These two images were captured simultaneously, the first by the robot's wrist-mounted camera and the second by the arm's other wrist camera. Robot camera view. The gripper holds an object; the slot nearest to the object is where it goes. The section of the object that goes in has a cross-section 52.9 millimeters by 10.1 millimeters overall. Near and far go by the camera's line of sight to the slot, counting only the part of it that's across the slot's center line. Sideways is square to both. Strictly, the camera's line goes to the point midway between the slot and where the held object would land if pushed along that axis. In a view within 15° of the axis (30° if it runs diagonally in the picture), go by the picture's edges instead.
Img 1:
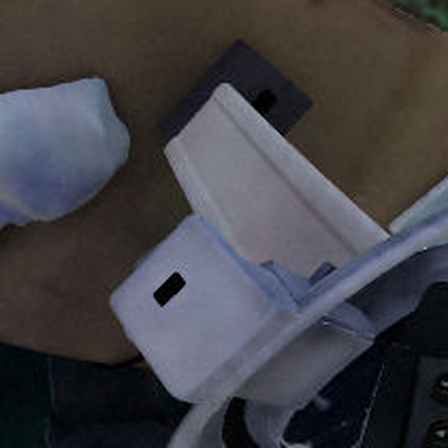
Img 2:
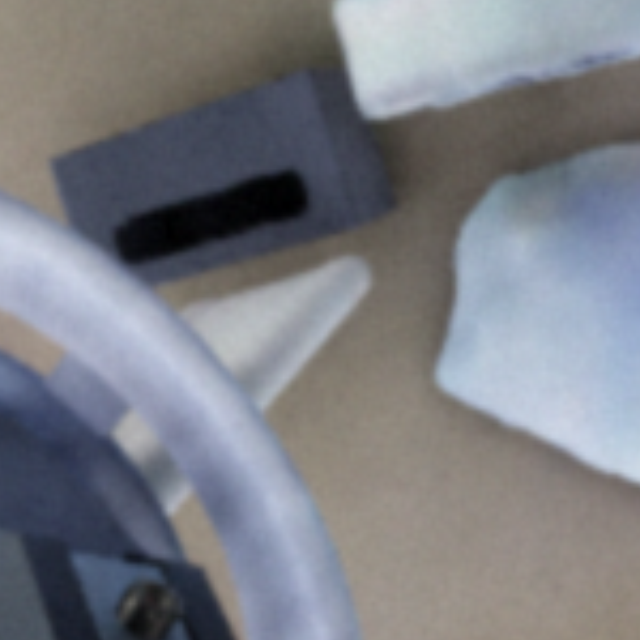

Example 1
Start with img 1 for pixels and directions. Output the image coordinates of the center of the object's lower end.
(198, 121)

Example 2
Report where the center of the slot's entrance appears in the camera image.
(241, 128)

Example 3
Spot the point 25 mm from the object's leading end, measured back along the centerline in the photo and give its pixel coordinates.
(212, 140)

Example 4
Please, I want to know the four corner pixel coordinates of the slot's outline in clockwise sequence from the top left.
(266, 86), (280, 98), (216, 167), (201, 157)

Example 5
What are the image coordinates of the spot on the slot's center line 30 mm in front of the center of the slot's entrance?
(263, 152)

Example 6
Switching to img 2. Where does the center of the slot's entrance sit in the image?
(208, 218)

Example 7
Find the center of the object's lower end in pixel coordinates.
(275, 298)

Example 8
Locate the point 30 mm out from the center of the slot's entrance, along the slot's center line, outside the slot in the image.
(167, 231)

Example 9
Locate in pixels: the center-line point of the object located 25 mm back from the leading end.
(247, 323)

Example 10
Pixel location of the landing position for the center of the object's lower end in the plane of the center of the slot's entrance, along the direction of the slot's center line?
(276, 298)

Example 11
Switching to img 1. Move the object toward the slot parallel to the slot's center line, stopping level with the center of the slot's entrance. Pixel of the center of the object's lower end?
(197, 120)

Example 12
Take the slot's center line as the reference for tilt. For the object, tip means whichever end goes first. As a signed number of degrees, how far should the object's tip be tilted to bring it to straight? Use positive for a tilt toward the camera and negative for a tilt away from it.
+4°

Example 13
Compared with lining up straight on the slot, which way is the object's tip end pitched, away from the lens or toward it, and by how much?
Away from the lens, 4°

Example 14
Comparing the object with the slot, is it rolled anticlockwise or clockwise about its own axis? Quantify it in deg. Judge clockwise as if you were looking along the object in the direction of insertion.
2 deg anticlockwise

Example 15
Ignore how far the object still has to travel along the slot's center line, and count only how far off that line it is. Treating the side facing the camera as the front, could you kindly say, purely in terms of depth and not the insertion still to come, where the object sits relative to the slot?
In front of it

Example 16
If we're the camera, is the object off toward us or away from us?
toward us
